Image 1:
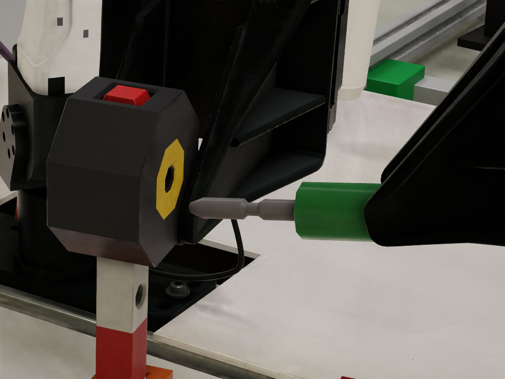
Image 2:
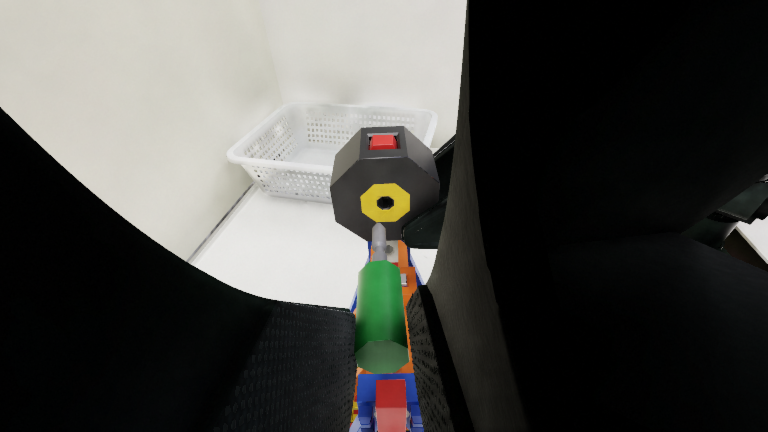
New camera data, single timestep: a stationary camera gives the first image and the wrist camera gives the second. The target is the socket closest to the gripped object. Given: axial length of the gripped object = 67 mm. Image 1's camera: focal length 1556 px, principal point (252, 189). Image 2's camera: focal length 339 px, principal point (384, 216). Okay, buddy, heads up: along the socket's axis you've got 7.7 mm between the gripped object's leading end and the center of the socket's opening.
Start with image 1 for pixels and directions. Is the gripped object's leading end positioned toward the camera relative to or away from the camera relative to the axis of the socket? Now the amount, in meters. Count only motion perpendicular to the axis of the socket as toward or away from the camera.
toward, 0.0006 m

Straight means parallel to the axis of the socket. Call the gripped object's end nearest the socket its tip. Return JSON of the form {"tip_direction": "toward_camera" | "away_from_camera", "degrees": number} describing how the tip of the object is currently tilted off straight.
{"tip_direction": "away_from_camera", "degrees": 3}

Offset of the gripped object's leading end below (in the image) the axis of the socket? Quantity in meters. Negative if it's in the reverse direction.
0.0070

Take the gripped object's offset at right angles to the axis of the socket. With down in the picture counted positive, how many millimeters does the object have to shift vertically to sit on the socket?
-7.0 mm

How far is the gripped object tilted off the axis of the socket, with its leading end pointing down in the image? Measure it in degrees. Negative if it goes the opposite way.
8

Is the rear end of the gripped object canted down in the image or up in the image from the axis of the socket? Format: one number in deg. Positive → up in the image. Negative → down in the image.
8
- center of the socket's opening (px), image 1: (169, 179)
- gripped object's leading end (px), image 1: (190, 207)
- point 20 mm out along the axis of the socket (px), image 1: (235, 190)
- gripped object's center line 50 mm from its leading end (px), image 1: (359, 212)
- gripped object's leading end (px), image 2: (378, 225)
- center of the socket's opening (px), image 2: (385, 203)
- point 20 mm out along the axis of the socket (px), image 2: (386, 234)
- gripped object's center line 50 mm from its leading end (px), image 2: (380, 311)
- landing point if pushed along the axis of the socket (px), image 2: (378, 214)
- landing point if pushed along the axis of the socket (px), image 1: (165, 203)

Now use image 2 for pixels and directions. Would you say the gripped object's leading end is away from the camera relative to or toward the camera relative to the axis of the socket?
away

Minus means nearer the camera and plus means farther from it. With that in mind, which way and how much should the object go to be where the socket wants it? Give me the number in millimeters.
-6.2 mm

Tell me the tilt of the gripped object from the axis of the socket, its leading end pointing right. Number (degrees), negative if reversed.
0
